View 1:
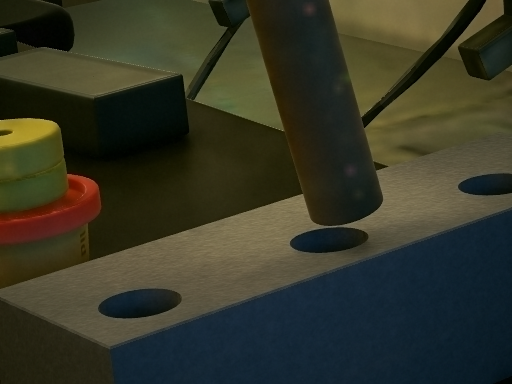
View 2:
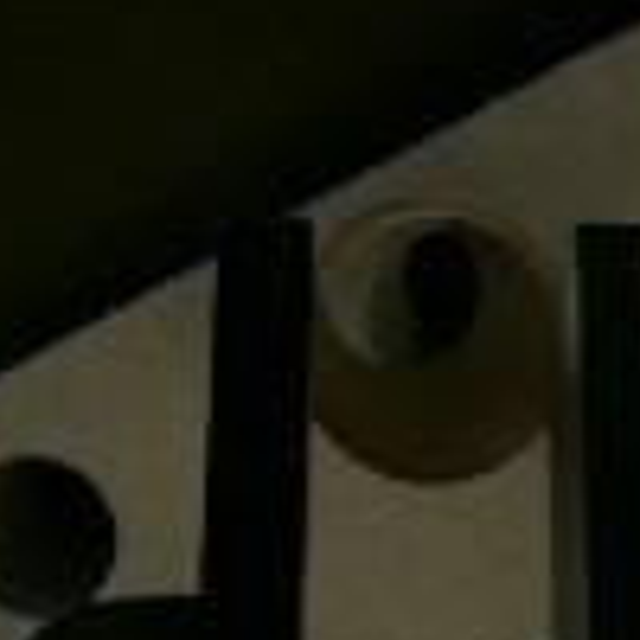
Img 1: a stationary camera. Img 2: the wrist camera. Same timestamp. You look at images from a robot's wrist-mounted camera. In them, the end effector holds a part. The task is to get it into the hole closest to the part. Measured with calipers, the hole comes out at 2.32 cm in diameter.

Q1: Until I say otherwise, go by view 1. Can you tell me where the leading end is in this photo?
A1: [346, 207]
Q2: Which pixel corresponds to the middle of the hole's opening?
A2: [329, 239]
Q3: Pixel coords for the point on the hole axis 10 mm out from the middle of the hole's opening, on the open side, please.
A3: [325, 207]
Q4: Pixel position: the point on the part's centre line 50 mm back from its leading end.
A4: [301, 50]
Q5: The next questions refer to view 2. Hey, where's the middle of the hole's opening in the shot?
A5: [453, 317]
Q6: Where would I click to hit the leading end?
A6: [401, 288]
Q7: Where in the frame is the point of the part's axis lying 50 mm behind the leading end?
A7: [416, 314]
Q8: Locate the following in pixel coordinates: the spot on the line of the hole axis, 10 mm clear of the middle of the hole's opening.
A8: [444, 331]
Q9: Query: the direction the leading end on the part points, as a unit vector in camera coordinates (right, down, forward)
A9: [-0.04, -0.01, 1.00]
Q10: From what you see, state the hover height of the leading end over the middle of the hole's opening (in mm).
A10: 10.8 mm
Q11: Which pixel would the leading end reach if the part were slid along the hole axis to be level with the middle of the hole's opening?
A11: [413, 275]
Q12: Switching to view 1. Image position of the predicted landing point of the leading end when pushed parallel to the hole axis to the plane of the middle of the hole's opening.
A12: [349, 242]
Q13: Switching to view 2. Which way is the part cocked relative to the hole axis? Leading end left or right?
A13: left
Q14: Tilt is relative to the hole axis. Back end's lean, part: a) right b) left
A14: a
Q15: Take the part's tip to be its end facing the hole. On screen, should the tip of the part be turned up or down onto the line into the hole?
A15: up
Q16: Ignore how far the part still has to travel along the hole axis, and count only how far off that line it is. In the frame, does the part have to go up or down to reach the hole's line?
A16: It has to go down in the frame.
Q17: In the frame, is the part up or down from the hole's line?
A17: It's up from the line in the frame.
